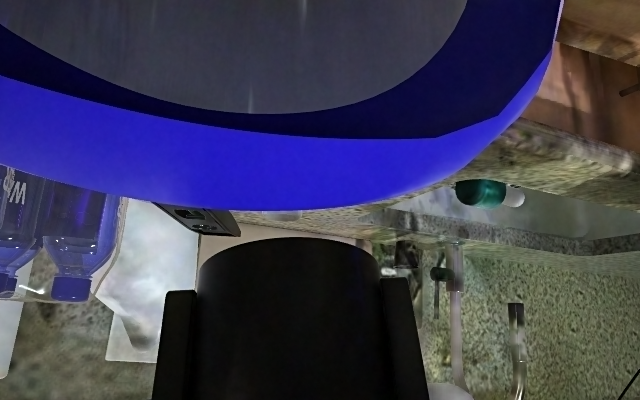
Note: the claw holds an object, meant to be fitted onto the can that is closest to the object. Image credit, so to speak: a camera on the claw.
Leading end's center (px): (290, 276)
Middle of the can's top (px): (281, 218)
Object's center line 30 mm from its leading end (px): (293, 387)
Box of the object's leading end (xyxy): [198, 236, 379, 305]
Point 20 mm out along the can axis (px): (276, 285)
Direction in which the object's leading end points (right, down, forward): [-0.06, -0.85, 0.52]
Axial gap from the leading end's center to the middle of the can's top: 17.2 mm
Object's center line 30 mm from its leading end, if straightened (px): (282, 387)
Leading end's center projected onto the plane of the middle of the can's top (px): (294, 218)

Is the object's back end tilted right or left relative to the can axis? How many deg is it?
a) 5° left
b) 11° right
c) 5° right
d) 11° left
c

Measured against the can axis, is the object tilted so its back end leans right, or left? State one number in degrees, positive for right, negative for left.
+5

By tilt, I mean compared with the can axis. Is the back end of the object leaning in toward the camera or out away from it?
toward

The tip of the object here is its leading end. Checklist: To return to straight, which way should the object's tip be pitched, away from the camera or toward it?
The tip should be pitched 16° toward the camera.
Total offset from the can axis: 3.7 mm
